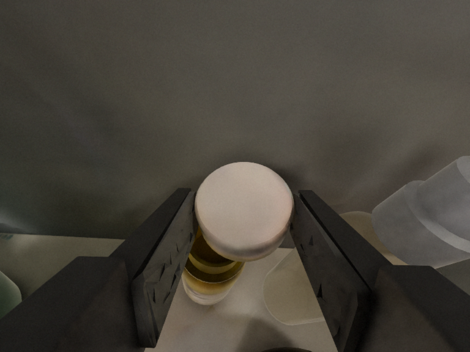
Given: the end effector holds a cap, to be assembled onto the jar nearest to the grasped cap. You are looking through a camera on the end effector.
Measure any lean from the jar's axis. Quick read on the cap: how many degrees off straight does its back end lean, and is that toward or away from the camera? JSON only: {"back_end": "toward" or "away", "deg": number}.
{"back_end": "toward", "deg": 6}
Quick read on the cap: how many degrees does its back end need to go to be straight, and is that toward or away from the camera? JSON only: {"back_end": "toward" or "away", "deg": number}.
{"back_end": "away", "deg": 6}
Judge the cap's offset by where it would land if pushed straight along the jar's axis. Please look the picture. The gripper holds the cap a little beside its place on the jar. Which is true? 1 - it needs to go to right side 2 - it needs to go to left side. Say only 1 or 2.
2
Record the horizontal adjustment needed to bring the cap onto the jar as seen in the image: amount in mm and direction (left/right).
8 mm left
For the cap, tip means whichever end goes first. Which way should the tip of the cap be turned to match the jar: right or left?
Left
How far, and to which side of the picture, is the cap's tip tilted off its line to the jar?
9° to the right
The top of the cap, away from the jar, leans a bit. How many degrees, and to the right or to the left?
9° to the left
